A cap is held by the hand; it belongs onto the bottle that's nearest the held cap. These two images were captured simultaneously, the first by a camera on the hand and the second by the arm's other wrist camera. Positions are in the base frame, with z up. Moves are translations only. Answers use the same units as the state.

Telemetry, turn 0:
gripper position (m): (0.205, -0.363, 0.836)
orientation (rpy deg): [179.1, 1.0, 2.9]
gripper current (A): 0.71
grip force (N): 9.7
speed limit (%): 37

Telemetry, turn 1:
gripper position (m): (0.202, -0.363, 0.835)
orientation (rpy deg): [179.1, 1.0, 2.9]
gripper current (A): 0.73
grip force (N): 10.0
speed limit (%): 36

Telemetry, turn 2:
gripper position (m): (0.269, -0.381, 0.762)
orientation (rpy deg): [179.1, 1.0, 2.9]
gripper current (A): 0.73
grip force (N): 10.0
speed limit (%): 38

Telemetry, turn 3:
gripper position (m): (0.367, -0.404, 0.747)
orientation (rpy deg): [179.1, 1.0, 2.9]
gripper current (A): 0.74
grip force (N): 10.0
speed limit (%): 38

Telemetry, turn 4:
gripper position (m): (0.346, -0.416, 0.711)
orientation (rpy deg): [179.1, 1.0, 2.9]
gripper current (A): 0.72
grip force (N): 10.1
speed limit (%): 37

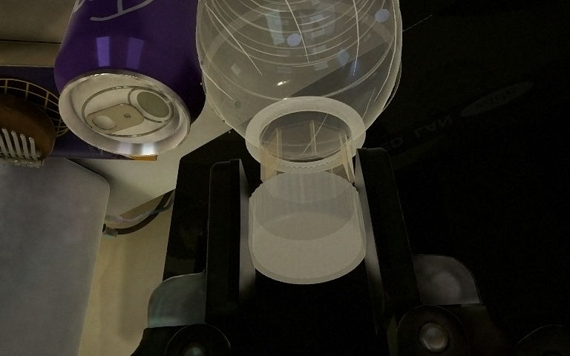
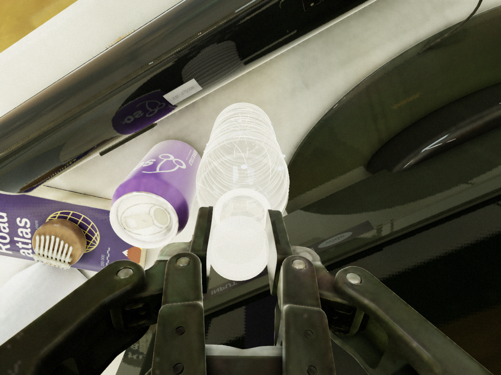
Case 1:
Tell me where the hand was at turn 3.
(0.367, -0.404, 0.747)

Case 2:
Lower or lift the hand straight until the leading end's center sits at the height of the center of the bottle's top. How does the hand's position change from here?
(0.000, 0.000, -0.006)
